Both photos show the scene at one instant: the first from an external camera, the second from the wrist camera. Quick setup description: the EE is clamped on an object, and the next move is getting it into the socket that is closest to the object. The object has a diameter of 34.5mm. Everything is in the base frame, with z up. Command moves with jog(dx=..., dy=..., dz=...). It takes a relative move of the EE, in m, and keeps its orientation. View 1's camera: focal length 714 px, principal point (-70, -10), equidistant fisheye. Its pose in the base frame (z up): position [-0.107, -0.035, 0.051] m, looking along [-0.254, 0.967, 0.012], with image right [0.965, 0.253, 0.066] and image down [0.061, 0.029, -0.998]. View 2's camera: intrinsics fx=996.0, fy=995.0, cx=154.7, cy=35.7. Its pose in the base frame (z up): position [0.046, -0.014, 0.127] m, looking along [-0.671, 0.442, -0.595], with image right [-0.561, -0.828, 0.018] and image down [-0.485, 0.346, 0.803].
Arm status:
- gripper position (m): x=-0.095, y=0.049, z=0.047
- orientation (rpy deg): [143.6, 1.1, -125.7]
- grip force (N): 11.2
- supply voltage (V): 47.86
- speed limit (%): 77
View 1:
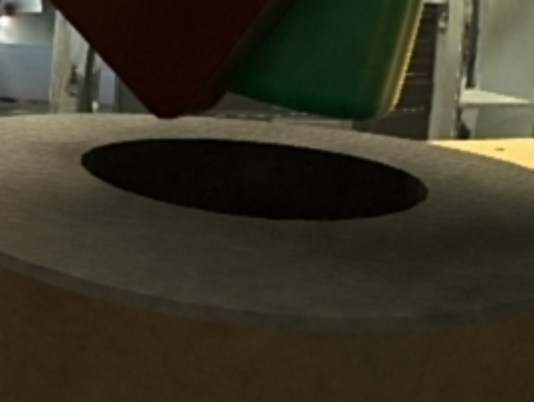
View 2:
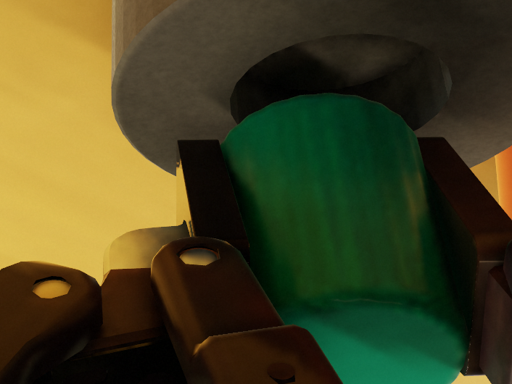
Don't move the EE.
jog(dx=0.000, dy=0.000, dz=0.000)
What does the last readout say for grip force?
11.2 N
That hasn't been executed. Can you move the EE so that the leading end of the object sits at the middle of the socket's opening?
jog(dx=0.001, dy=-0.006, dz=-0.010)
